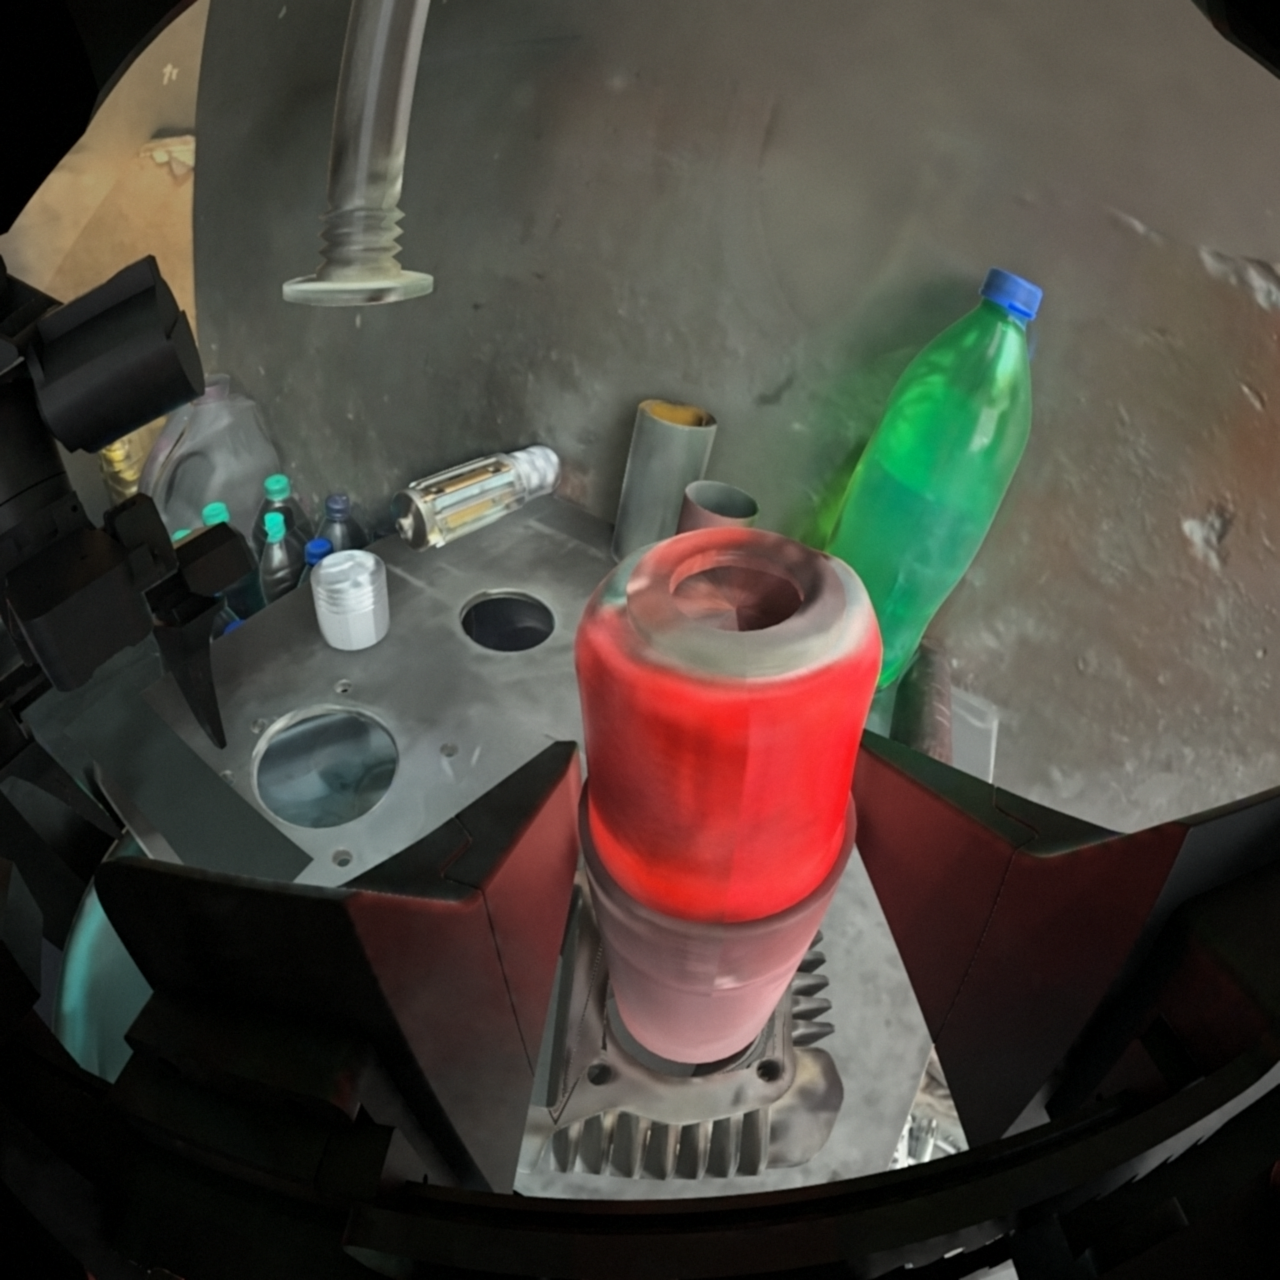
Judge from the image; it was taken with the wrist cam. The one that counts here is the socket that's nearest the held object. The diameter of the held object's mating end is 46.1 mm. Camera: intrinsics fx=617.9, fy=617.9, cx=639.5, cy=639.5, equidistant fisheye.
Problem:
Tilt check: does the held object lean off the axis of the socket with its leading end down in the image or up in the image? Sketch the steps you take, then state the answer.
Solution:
Leading end at [695, 989]
50 mm back along its center line: [704, 921]
If it were straight, that would be at [753, 927]
The difference has a component of 6.9 px up in the image
At about 3.97 px/mm, that's 6.9 / 3.97 = 1.7 mm
Its rear end leans asin(1.7 / 50) = 2° that way, so its leading end points down in the image
Answer: down

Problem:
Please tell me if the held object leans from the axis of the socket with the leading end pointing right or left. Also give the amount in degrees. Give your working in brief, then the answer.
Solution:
Leading end at [695, 989]
50 mm back along its center line: [704, 921]
If it were straight, that would be at [753, 927]
The difference has a component of 46.5 px left
At about 4.21 px/mm, that's 46.5 / 4.21 = 11.0 mm
Its rear end leans asin(11.0 / 50) = 13° that way, so its leading end points right
Answer: 13° right

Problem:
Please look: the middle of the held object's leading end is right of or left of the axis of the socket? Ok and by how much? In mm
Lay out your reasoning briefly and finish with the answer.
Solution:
Leading end at [695, 989], socket at [686, 1002]
Gap along the axis ≈ 8.1 mm
Pushed straight in, it lands at [688, 996]
Its miss has a component of 1.7 px right
Scale that way ≈ 3.2 px/mm
Offset = 1.7 / 3.2 = 0.5 mm
Answer: 0.5 mm right

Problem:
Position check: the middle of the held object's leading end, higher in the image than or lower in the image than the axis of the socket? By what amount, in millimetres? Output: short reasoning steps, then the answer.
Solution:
Leading end at [695, 989], socket at [686, 1002]
Gap along the axis ≈ 8.1 mm
Pushed straight in, it lands at [688, 996]
Its miss has a component of 6.4 px up in the image
Scale that way ≈ 3.02 px/mm
Offset = 6.4 / 3.02 = 2.1 mm
Answer: 2.1 mm higher
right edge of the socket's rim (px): [761, 1002]
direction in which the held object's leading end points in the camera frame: [0.03, 0.77, 0.63]
